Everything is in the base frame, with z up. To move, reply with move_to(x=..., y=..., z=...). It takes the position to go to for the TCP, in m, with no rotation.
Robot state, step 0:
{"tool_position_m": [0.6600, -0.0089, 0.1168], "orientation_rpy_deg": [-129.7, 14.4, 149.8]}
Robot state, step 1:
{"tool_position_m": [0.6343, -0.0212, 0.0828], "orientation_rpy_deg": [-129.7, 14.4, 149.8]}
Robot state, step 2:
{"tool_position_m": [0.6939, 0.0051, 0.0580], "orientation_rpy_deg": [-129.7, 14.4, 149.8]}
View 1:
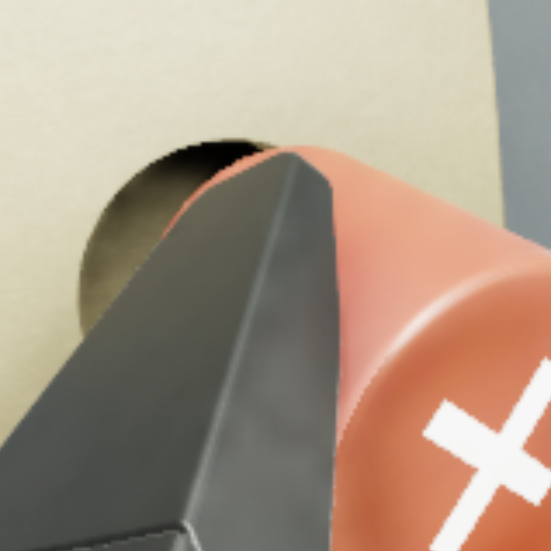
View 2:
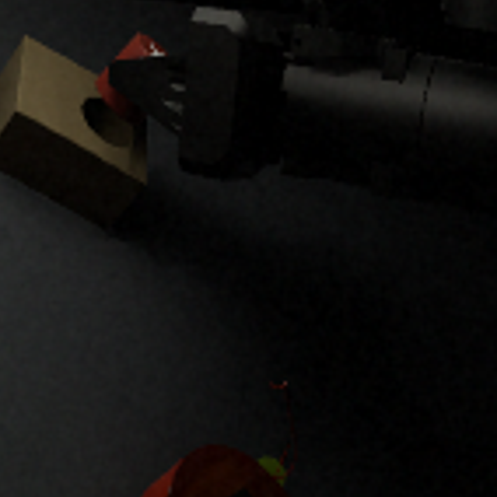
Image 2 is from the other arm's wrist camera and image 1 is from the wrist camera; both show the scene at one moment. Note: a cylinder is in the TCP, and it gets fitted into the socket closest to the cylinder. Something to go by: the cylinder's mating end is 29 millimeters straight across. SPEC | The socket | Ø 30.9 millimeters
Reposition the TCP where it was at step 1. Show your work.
Now at [0.6939, 0.0051, 0.0580]
Move by [-0.0596, -0.0263, 0.0248]
x: 0.6939 - 0.0596 = 0.6343
y: 0.0051 - 0.0263 = -0.0212
z: 0.0580 + 0.0248 = 0.0828
Answer: move_to(x=0.6343, y=-0.0212, z=0.0828)
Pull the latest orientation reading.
[-129.7, 14.4, 149.8]
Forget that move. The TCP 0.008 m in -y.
move_to(x=0.6939, y=-0.0029, z=0.0580)
